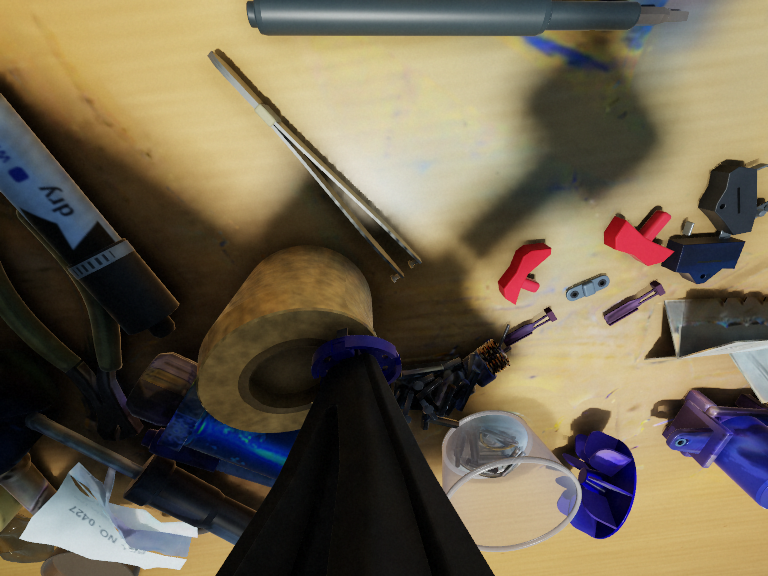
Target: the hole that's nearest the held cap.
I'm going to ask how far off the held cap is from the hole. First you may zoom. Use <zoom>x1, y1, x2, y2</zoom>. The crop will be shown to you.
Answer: <zoom>190, 150, 530, 490</zoom>
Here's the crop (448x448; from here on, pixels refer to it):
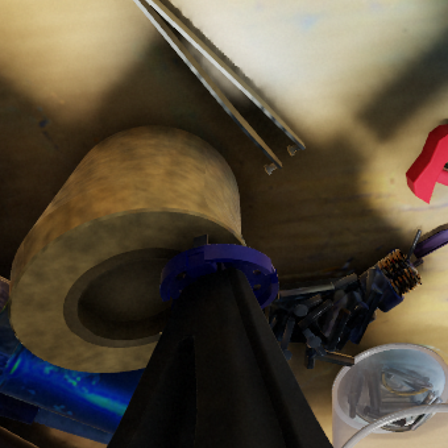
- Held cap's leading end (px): [219, 260]
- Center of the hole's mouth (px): [141, 301]
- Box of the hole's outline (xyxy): [77, 257, 200, 340]
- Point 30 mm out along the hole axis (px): [163, 418]
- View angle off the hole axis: 50.6°
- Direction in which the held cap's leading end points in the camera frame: [-0.07, -0.72, 0.69]
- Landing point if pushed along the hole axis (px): [217, 255]
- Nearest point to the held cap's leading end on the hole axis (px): [142, 306]
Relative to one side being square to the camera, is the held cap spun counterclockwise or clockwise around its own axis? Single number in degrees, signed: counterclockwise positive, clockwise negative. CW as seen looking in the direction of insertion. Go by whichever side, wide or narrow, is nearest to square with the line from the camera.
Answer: 22.4
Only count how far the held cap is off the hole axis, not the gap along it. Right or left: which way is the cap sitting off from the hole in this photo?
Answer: right
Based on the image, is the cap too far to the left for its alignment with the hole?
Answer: No
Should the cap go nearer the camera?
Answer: No
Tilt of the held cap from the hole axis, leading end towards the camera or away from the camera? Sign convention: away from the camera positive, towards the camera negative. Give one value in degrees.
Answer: -7.4
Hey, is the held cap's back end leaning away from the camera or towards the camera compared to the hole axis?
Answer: Away
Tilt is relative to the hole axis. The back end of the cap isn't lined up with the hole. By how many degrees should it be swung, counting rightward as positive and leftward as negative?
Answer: +15.3°
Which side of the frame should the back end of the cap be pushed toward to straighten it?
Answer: Right
